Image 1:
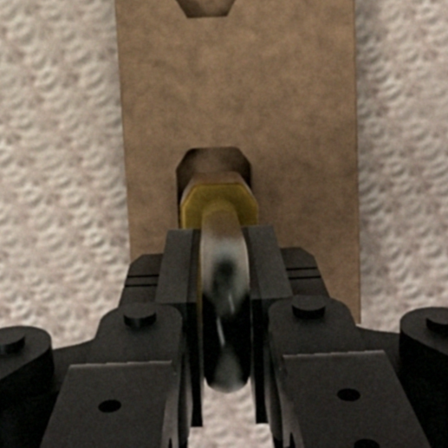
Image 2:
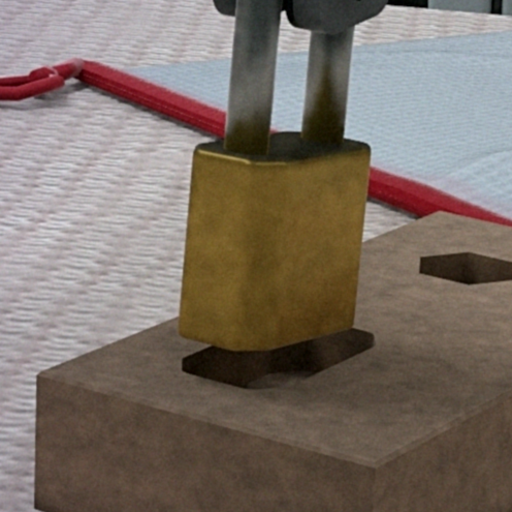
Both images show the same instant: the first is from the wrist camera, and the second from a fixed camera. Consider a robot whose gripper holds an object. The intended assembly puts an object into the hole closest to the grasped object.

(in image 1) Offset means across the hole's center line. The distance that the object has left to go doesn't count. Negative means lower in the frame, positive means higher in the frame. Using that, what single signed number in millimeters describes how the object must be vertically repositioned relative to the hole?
+5 mm
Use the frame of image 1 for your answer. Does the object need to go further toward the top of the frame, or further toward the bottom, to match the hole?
Further toward the top
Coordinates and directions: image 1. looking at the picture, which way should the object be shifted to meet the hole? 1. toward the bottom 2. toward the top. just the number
2
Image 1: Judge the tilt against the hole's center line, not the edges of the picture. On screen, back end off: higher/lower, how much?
Higher, 5°
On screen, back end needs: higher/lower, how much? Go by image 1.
Lower, 5°
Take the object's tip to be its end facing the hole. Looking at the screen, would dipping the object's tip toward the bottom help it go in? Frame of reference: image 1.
No
